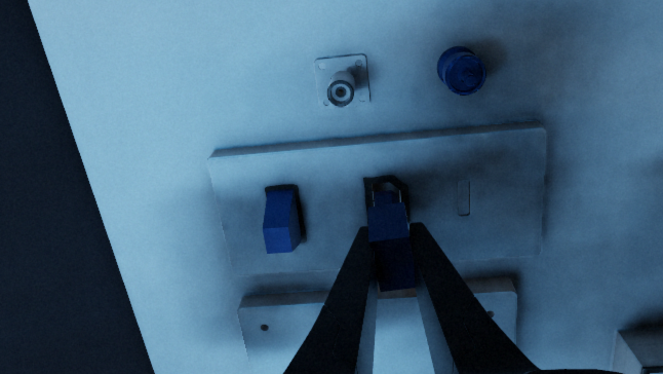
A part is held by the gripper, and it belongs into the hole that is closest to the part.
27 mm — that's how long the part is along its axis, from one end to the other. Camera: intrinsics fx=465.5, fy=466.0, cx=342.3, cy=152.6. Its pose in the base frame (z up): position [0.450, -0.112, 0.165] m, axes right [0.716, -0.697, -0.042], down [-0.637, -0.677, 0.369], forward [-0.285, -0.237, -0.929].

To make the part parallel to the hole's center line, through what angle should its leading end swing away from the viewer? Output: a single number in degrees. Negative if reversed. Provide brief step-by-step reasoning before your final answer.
If it were straight, the part would be seen about 29° from end-on
It's seen about 38° from end-on
Its rear end leans 38 - 29 = 9° away from the viewer, so its leading end points toward the viewer
Answer: 9
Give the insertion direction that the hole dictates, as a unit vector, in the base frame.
[0.00, 0.00, -1.00]
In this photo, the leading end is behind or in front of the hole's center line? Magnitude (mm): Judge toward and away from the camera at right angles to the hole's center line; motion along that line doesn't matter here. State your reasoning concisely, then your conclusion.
Leading end at (389, 209), hole at (387, 205)
Gap along the axis ≈ 4.7 mm
Pushed straight in, it lands at (388, 203)
Its miss has a component of 2.4 px toward the viewer
Scale that way ≈ 2.48 px/mm
Offset = 2.4 / 2.48 = 1.0 mm
Answer: In front, 1.0 mm
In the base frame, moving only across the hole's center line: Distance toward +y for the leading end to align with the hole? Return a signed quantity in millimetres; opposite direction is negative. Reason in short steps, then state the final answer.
Move to the right ≈ -0.4 mm, along [0.80, -0.60, 0.00]
Move away from the viewer ≈ 1.0 mm, along [-0.60, -0.80, 0.00]
y: -0.4 × -0.6 + 1.0 × -0.8 = -0.6 mm
Answer: -0.6
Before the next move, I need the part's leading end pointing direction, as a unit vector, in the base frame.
[0.11, 0.13, -0.99]
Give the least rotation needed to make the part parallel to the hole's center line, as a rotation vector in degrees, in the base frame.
[-8, 6, 0]
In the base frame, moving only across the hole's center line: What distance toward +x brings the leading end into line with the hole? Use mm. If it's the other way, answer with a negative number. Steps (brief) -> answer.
Move to the right ≈ -0.4 mm, along [0.80, -0.60, 0.00]
Move away from the viewer ≈ 1.0 mm, along [-0.60, -0.80, 0.00]
x: -0.4 × 0.8 + 1.0 × -0.6 = -0.9 mm
Answer: -0.9
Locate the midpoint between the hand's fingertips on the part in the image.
(387, 235)
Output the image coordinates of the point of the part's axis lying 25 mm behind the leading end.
(393, 261)
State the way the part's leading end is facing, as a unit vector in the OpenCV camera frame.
[0.03, -0.52, 0.85]
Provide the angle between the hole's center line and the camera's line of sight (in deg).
28 degrees
